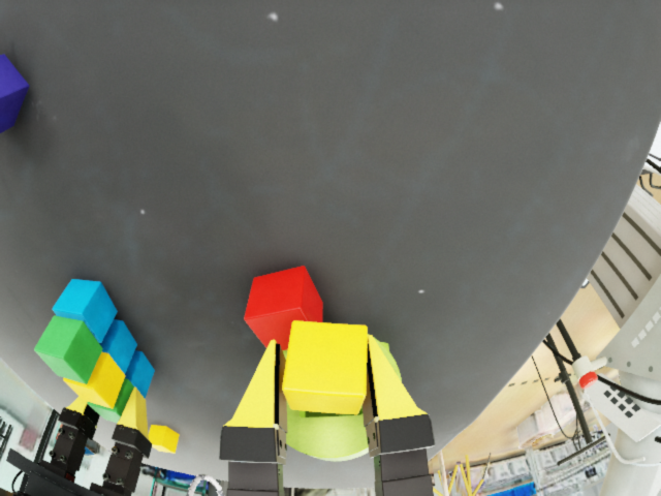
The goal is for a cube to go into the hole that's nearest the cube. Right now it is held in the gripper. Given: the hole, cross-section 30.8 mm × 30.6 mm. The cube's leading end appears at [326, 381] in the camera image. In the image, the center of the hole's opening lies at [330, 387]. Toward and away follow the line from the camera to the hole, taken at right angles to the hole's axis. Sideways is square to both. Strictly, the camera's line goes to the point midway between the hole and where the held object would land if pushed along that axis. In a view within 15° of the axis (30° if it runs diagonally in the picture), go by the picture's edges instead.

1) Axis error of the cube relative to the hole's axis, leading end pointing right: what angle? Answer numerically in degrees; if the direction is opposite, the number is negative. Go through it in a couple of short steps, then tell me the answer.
Leading end at [326, 381]
30 mm back along its center line: [326, 356]
If it were straight, that would be at [317, 359]
The difference has a component of 9.2 px right
At about 2.7 px/mm, that's 9.2 / 2.7 = 3.4 mm
Its rear end leans asin(3.4 / 30) = 7° that way, so its leading end points left
Answer: -7
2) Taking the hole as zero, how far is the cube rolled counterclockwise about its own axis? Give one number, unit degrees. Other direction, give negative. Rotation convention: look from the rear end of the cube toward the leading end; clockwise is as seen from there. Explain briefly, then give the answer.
Across its leading end, its midline runs from [293, 379] to [359, 383]
Matched to the hole, that would run from [293, 382] to [359, 381]
So it's rolled about 6° clockwise
Answer: -6
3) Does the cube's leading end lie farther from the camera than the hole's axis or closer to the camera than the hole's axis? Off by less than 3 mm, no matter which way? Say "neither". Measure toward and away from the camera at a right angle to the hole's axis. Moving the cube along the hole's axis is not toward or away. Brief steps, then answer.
Leading end at [326, 381], hole at [330, 387]
Gap along the axis ≈ 17.2 mm
Pushed straight in, it lands at [330, 391]
Its miss has a component of 4.0 px closer to the camera
Scale that way ≈ 1.87 px/mm
Offset = 4.0 / 1.87 = 2.1 mm
Answer: neither
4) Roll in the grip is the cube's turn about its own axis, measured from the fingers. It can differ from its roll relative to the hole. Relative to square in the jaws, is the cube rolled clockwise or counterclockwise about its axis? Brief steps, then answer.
Across its leading end, its midline runs from [293, 379] to [359, 383]
Square in the fingers, that would run from [293, 382] to [359, 381]
So it's rolled about 6° clockwise
Answer: clockwise
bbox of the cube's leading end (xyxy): [289, 350, 360, 415]
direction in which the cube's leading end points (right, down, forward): [-0.01, 0.68, 0.74]
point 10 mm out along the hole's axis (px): [327, 381]
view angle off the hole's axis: 17°
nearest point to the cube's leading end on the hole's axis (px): [326, 377]
